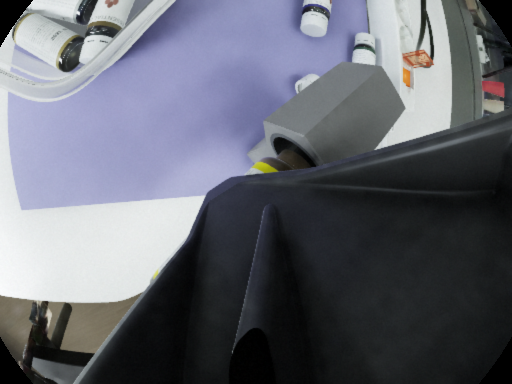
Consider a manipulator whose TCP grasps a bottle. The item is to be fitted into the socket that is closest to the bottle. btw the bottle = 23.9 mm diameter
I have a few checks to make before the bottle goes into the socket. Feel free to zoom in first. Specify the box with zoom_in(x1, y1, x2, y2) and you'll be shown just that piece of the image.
zoom_in(260, 110, 370, 220)
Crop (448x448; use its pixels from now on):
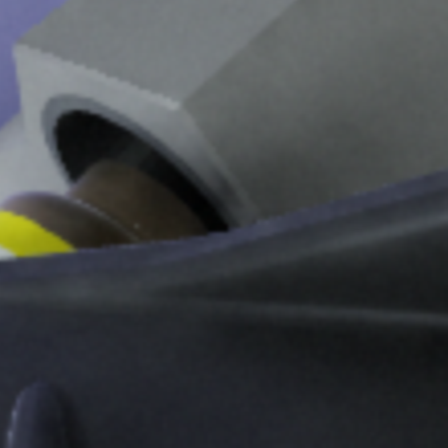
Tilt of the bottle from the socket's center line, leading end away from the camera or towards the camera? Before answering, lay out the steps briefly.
Leading end at (153, 224)
10 mm back along its center line: (85, 299)
If it were straight, that would be at (78, 295)
The difference has a component of 1.5 px towards the camera
At about 2.33 px/mm, that's 1.5 / 2.33 = 0.6 mm
Its back end leans asin(0.6 / 10) = 3° that way, so its leading end points away from the camera
Answer: Away
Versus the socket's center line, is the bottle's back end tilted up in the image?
No
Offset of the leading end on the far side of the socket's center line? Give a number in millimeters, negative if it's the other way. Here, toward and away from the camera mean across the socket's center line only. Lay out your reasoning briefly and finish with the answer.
Leading end at (153, 224), socket at (153, 222)
Gap along the axis ≈ 2.4 mm
Pushed straight in, it lands at (170, 207)
Its miss has a component of 22.2 px towards the camera
Scale that way ≈ 3.47 px/mm
Offset = 22.2 / 3.47 = 6.4 mm
Answer: -6.4
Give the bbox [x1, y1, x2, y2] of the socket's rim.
[54, 111, 261, 325]
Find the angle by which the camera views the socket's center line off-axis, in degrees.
71
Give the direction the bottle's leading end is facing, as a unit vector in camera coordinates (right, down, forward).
[0.67, -0.72, 0.17]
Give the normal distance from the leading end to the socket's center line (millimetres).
6.4
